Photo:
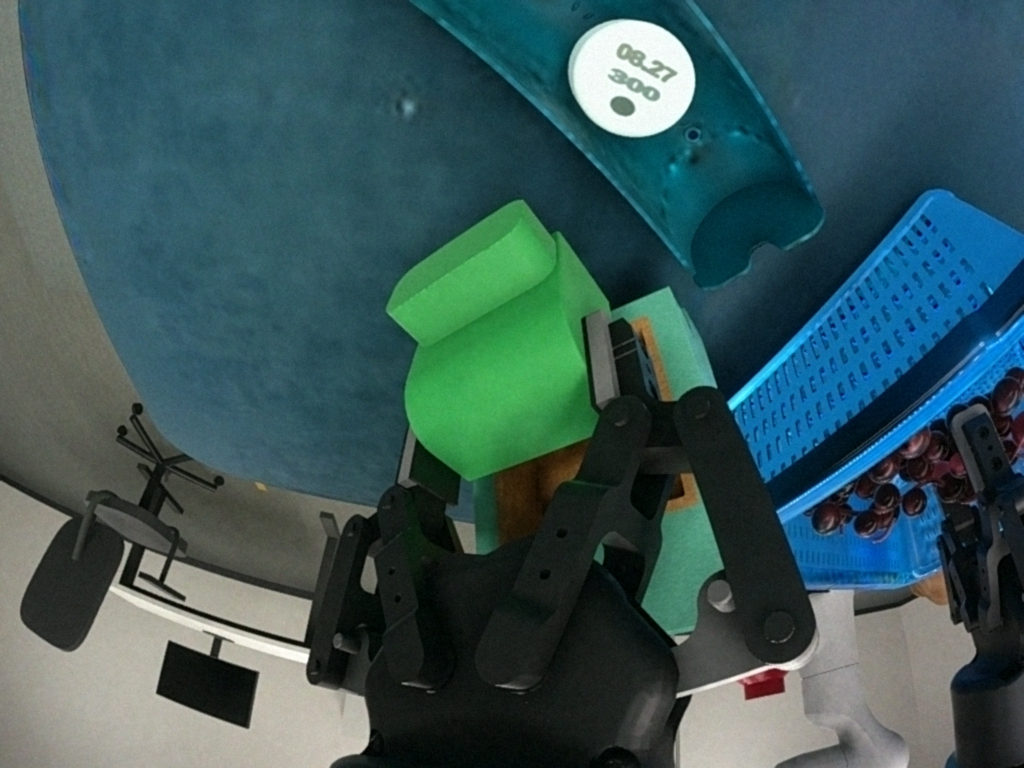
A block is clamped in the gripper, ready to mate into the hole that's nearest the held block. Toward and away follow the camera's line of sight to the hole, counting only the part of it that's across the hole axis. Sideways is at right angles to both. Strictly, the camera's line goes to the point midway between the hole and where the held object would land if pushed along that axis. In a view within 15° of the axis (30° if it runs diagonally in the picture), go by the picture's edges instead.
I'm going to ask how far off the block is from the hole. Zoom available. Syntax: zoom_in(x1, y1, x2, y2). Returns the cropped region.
zoom_in(320, 100, 820, 600)
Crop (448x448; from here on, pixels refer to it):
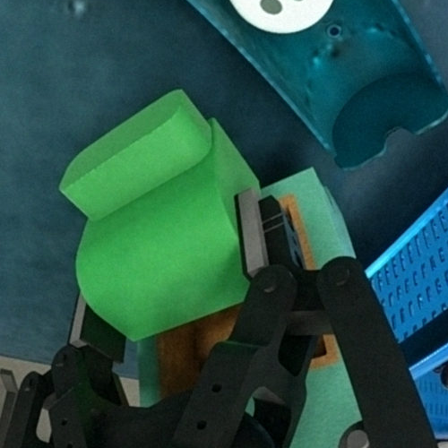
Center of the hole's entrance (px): [230, 298]
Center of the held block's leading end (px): [199, 257]
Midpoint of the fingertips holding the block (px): [176, 247]
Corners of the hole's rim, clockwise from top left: [157, 256], [287, 202], [327, 354], [167, 395]
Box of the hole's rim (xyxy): [157, 202, 327, 395]
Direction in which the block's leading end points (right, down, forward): [0.58, 0.60, 0.55]
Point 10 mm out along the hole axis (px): [219, 290]
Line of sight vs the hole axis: 32.6°
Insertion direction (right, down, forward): [0.54, 0.41, 0.74]
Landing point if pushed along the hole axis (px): [213, 268]
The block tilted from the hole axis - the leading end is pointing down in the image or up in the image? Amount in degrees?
Down, 7.0°
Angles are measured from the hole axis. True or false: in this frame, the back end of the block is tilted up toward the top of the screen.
True
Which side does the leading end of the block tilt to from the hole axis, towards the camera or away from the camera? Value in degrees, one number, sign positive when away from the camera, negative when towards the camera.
-14.0
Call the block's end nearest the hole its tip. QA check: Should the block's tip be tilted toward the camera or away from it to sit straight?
The tip should be tilted 14.0° away from the camera.
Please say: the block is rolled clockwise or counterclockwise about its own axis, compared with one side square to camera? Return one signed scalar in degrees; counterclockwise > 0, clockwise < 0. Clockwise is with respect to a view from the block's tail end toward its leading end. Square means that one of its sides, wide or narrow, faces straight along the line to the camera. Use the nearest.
-29.4
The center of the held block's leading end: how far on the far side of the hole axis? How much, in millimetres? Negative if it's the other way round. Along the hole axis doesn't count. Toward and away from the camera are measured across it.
+17
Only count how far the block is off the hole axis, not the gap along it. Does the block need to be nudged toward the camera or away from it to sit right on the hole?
Toward it
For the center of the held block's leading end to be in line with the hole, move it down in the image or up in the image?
Down
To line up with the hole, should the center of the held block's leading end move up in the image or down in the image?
Down
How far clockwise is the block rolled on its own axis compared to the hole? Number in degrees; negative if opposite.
-0.9
